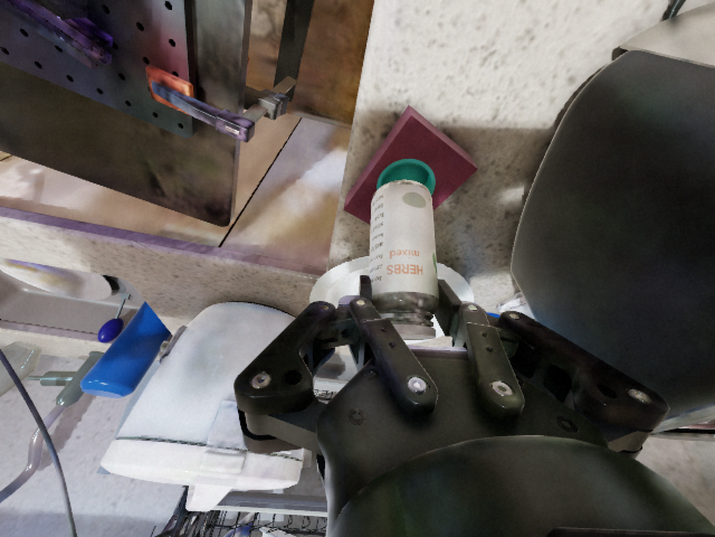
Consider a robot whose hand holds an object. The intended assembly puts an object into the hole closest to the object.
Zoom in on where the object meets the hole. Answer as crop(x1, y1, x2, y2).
crop(190, 60, 540, 410)
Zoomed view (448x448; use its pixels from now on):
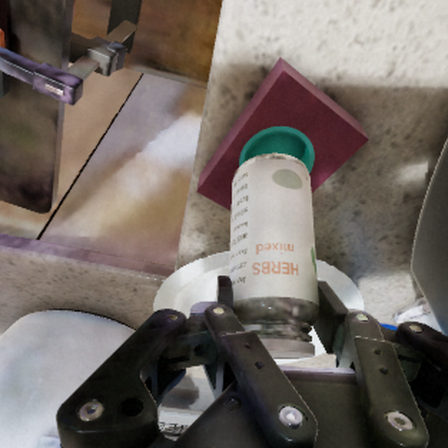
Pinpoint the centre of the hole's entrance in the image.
[276, 163]
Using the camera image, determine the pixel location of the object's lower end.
[270, 176]
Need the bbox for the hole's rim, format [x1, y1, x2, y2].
[243, 131, 309, 190]
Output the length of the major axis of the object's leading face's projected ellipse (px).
72
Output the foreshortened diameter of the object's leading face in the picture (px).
45
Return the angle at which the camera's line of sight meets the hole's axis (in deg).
31
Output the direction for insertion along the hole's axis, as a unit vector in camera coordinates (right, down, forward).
[0.07, -0.75, 0.66]
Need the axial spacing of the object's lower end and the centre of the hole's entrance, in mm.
38
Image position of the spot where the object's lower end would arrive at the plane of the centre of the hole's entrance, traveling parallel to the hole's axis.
[267, 145]
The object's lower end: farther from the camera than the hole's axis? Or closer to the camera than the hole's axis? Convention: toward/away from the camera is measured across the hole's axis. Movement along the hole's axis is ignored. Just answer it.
Closer
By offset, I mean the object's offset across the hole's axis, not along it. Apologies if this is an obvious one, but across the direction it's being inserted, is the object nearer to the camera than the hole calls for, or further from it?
nearer
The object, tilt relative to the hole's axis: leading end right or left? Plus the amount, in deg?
4° right
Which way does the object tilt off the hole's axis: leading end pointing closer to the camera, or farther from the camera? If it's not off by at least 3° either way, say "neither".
Closer
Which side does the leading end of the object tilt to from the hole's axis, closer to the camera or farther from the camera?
Closer
